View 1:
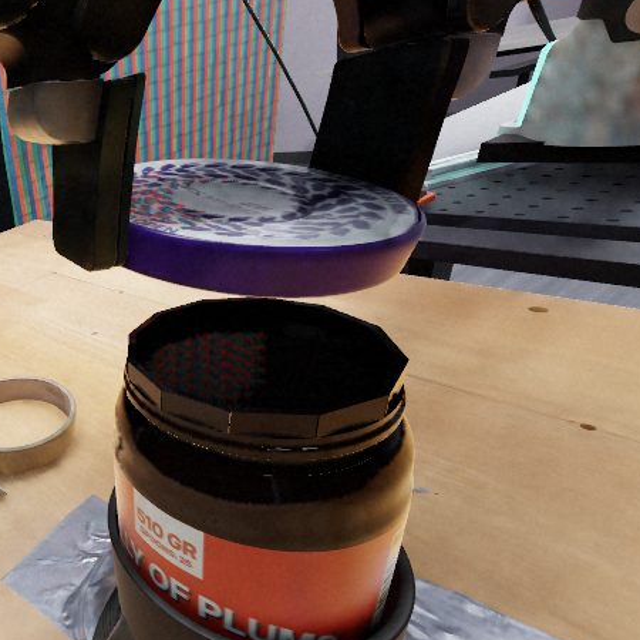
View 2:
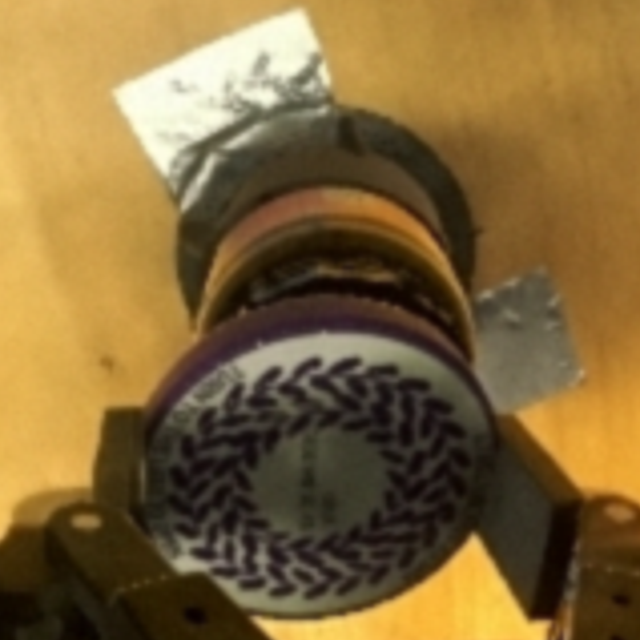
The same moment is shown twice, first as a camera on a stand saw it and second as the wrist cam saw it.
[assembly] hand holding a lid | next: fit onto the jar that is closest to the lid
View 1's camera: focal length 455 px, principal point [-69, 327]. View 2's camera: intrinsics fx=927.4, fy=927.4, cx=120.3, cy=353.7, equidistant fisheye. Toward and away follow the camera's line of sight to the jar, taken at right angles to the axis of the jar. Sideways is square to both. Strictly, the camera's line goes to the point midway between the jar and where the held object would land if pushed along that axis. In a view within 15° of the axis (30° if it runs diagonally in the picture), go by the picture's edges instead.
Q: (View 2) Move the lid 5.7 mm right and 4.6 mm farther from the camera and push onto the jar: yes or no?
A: No. Tilt the lid's tail end 7° left and 10° closer to the camera, pivoting on its leading end. Then make that move, and guide it straight on.
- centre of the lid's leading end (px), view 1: [218, 234]
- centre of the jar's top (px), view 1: [247, 344]
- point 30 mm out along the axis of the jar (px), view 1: [254, 235]
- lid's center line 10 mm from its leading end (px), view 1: [230, 192]
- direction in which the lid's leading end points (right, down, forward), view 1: [0.06, 0.84, 0.53]
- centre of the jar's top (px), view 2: [339, 408]
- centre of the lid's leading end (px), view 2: [313, 457]
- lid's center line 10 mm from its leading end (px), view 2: [321, 490]
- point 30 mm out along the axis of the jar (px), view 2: [345, 474]
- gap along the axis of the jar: 31.3 mm
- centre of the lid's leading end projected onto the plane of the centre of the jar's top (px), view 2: [311, 390]
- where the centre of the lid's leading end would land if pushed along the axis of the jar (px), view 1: [215, 345]

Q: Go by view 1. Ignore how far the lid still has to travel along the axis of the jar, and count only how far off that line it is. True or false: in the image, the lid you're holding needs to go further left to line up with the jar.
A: False

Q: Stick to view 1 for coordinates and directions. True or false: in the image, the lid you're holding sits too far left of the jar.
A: True
